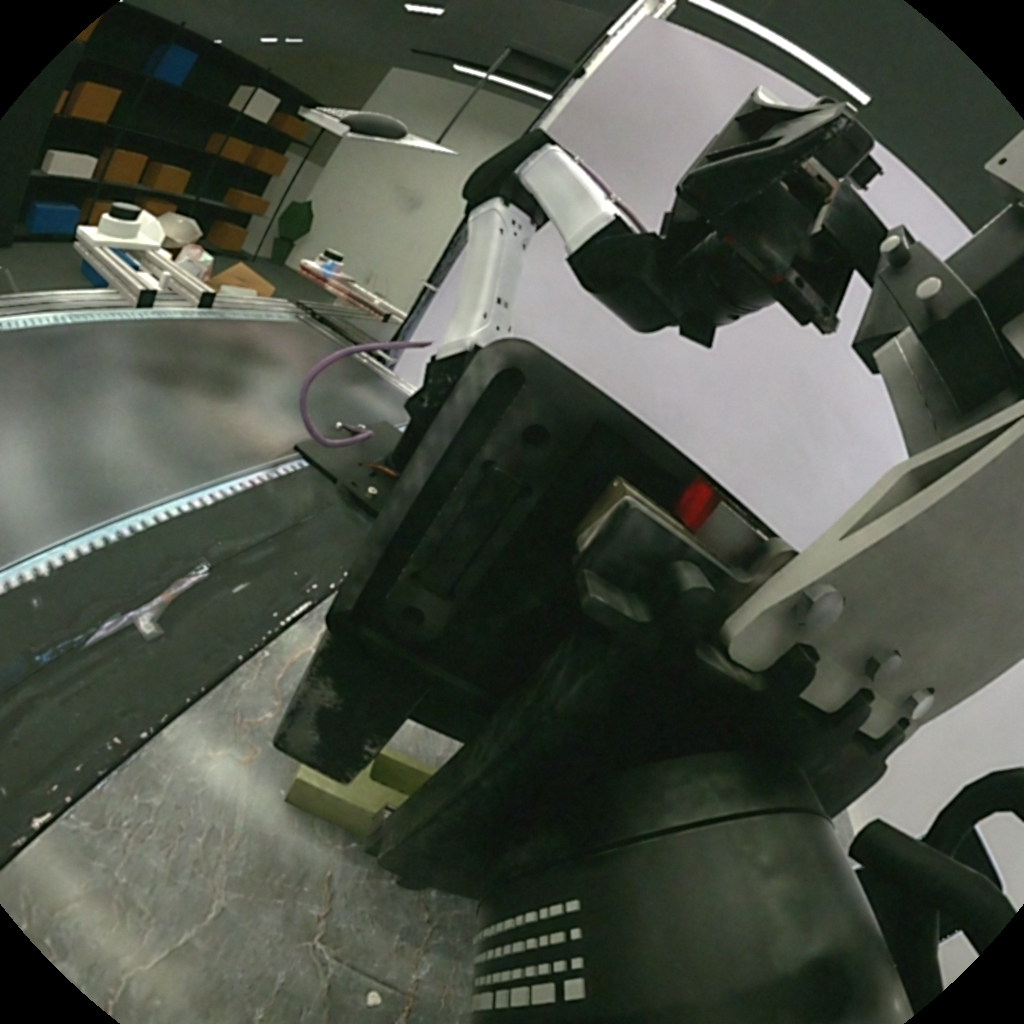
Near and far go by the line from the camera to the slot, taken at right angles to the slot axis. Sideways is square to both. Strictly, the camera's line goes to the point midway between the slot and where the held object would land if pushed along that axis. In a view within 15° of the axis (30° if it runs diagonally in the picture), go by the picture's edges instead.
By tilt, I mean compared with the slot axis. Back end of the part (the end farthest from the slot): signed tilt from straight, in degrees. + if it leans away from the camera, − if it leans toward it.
-7°

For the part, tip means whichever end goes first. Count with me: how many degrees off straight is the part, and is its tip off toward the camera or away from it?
7 degrees, away from the camera.

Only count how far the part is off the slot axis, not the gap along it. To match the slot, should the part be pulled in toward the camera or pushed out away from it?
Pulled in

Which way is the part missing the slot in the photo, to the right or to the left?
It's missing it to the left.

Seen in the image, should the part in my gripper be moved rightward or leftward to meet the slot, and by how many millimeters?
Rightward, 26.7 mm
